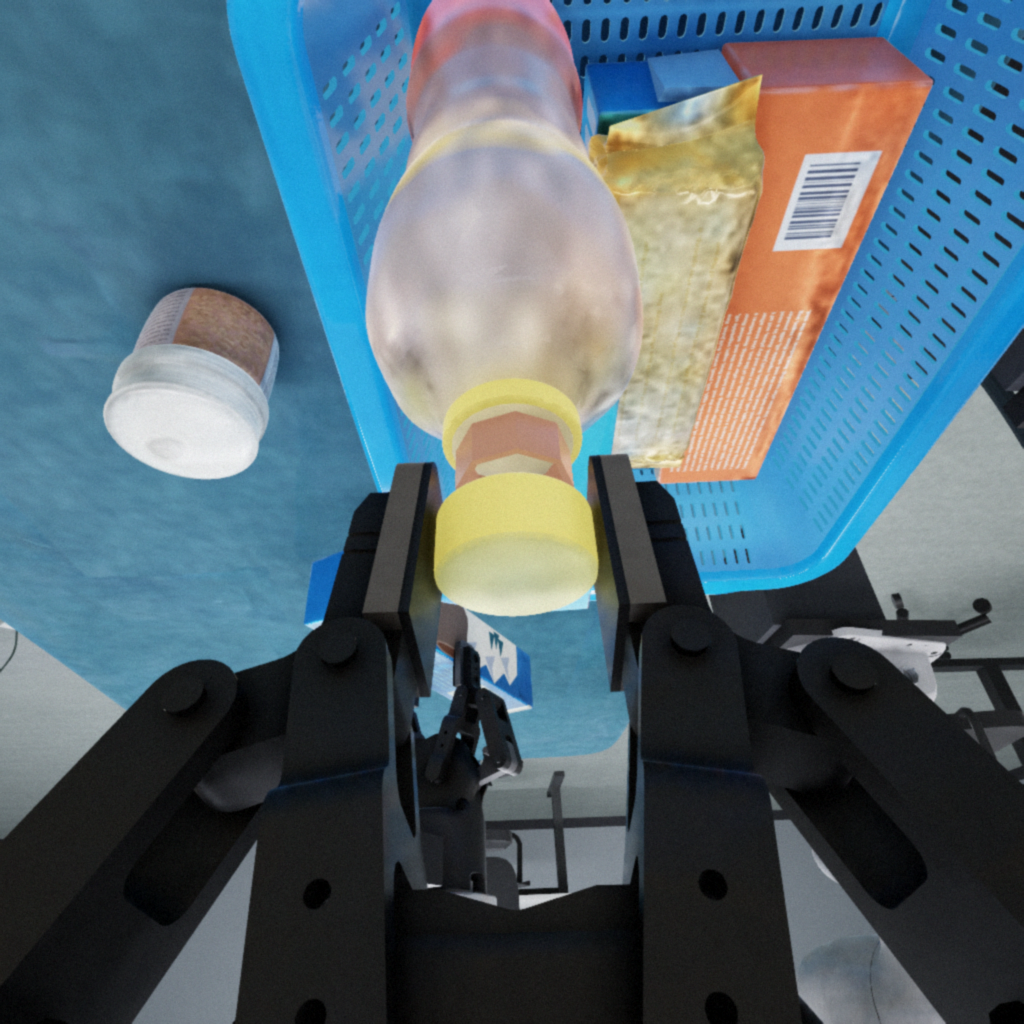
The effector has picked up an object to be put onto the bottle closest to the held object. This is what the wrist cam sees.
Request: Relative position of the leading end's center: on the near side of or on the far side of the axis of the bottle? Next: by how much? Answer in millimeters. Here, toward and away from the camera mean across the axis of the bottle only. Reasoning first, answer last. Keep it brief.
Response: Leading end at (514, 518), bottle at (514, 488)
Gap along the axis ≈ 10.0 mm
Pushed straight on, it lands at (512, 477)
Its miss has a component of 11.1 px to the near side
Scale that way ≈ 3.09 px/mm
Offset = 11.1 / 3.09 = 3.6 mm
So: near side, 3.6 mm
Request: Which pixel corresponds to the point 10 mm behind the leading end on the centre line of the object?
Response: (516, 563)
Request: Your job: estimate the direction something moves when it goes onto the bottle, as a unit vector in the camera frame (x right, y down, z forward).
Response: [-0.04, -0.81, 0.58]
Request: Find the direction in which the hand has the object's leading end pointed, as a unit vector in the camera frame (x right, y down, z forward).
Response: [-0.04, -0.81, 0.59]
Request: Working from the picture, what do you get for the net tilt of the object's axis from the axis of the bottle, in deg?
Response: 0 degrees
